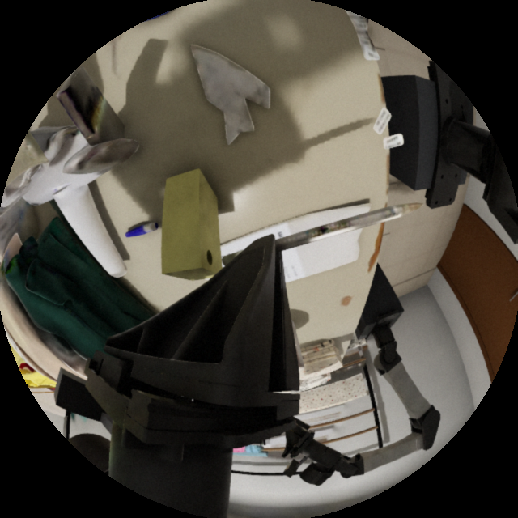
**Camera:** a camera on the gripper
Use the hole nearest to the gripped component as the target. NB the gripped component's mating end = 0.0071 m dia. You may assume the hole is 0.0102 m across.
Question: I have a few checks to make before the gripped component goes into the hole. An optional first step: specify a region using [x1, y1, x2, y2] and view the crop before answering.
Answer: [180, 200, 280, 300]
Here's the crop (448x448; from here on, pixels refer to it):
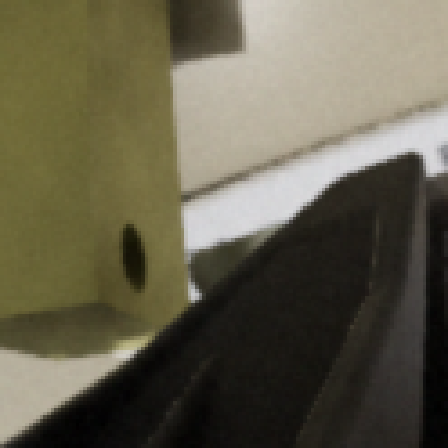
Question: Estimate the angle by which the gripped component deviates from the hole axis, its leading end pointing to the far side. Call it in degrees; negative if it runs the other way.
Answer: 20
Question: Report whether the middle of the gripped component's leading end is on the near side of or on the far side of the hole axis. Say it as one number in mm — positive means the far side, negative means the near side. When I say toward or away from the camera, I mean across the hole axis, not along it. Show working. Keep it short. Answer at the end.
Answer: Leading end at (204, 274), hole at (134, 257)
Gap along the axis ≈ 9.8 mm
Pushed straight in, it lands at (141, 284)
Its miss has a component of 2.7 px to the far side
Scale that way ≈ 2.16 px/mm
Offset = 2.7 / 2.16 = 1.2 mm
So: 1.2
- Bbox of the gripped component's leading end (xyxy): [189, 250, 218, 298]
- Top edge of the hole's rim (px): (128, 222)
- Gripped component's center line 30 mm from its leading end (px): (389, 217)
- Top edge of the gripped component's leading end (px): (197, 250)
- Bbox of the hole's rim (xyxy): [121, 223, 146, 292]
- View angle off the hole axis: 71 degrees
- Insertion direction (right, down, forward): [-0.99, 0.16, 0.06]
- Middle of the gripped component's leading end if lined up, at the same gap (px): (197, 247)
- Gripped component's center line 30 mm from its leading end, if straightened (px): (408, 241)
